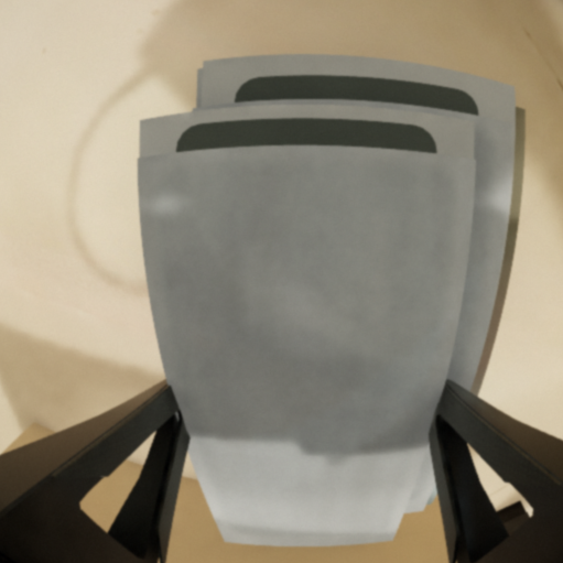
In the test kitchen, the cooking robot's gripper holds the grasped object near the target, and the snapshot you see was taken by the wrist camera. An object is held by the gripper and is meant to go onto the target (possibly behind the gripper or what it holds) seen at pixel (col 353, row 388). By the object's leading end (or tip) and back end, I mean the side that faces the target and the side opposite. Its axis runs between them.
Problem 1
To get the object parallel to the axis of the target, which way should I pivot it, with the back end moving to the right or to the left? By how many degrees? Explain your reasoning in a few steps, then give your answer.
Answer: Leading end at (306, 424)
10 mm back along its center line: (307, 447)
If it were straight, that would be at (306, 448)
The difference has a component of 0.5 px to the right
At about 3.49 px/mm, that's 0.5 / 3.49 = 0.1 mm
Its back end leans asin(0.1 / 10) = 1° that way, so its leading end points to the left
=> 1 degree left
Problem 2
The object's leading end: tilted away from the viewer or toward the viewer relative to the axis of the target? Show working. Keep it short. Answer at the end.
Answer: If it were straight, the object would be seen about 45° from end-on
It's seen about 43° from end-on
Its back end leans 45 - 43 = 2° toward the viewer, so its leading end points away from the viewer
=> away
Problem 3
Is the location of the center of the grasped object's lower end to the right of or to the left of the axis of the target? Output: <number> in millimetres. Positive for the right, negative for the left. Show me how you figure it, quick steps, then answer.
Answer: Leading end at (306, 424), target at (353, 388)
Gap along the axis ≈ 4.8 mm
Pushed straight on, it lands at (306, 414)
Its miss has a component of 48.3 px to the left
Scale that way ≈ 3.19 px/mm
Offset = 48.3 / 3.19 = 15.1 mm
=> -15.1
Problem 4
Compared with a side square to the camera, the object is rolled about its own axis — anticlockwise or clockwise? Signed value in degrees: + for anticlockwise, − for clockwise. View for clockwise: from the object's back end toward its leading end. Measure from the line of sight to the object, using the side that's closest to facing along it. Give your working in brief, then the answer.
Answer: Across its leading end, its midline runs from (179, 417) to (434, 416)
Square to the camera, that would run from (179, 417) to (433, 416)
So it's rolled about 0°
=> 0
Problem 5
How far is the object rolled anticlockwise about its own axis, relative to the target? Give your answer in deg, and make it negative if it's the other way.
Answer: -1
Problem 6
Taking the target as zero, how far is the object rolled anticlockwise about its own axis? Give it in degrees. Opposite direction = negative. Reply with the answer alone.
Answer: -1
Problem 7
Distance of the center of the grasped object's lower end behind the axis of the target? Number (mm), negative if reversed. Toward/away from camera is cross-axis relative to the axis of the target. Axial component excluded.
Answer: 9.2
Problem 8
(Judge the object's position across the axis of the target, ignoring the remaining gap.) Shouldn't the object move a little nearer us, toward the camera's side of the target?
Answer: Yes
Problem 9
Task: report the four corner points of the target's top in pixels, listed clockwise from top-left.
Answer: (190, 82), (514, 100), (424, 512), (252, 520)
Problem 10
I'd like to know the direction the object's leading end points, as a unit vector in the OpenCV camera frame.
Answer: [-0.03, -0.32, 0.95]
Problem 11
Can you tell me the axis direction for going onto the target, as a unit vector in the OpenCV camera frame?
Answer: [-0.02, -0.35, 0.94]
